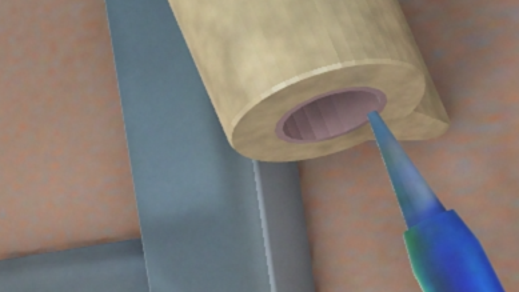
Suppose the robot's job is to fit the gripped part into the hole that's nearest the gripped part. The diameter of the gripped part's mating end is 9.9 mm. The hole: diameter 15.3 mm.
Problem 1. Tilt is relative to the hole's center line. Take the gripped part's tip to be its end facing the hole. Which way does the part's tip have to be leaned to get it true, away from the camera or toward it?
Away
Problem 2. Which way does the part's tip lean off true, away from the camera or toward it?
Toward
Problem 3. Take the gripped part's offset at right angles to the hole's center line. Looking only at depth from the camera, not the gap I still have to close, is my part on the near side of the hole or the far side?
It's on the near side.
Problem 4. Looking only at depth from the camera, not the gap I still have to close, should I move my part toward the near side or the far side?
Toward the far side.
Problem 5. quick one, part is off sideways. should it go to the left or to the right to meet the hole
to the left
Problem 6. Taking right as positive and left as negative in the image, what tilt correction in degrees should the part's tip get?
4°
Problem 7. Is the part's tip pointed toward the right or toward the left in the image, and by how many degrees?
Toward the left, 4°
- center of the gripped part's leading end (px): (371, 112)
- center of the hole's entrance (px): (332, 116)
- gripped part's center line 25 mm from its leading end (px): (447, 259)
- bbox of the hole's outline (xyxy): [283, 90, 379, 140]
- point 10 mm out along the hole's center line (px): (357, 175)
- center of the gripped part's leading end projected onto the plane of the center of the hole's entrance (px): (365, 98)
